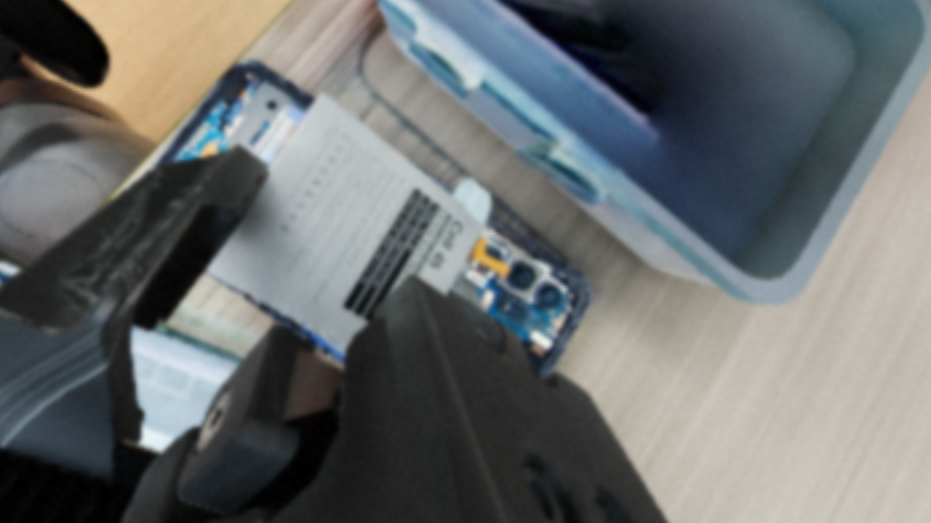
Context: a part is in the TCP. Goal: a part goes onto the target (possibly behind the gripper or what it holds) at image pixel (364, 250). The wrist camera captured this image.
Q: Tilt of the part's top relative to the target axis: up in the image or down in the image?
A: Down

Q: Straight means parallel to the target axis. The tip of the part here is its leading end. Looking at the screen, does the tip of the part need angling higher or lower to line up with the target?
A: Lower

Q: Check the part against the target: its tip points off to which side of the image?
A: Left

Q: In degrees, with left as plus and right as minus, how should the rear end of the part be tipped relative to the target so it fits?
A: +18.9°

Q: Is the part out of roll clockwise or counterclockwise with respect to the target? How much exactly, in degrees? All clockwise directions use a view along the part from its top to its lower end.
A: Counterclockwise, 0.8°
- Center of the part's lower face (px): [362, 244]
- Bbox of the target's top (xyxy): [113, 50, 600, 471]
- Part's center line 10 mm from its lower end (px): [373, 247]
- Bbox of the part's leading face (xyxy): [194, 89, 489, 380]
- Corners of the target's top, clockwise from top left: [244, 50], [600, 285], [498, 471], [113, 212]
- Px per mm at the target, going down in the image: 2.8
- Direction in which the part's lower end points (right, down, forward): [-0.39, -0.04, 0.92]

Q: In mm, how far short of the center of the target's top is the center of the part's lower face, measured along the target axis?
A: Unclear from nearly end-on: roughly 13 to 28 mm. A side view would help.
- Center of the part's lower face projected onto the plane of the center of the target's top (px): [362, 249]
